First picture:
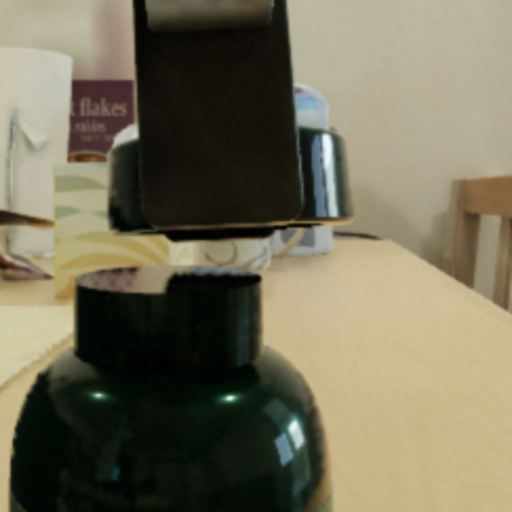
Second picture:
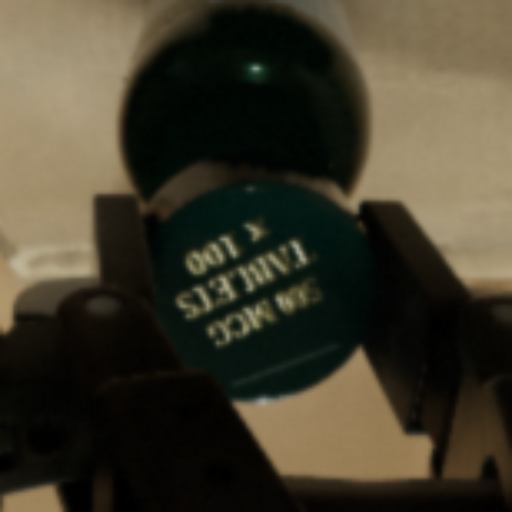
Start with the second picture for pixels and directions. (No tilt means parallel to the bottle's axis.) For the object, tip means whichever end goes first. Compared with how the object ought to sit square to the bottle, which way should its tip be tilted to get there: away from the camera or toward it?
Toward it
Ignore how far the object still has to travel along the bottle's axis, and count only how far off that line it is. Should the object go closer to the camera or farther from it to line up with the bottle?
Closer
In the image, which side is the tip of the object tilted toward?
Left
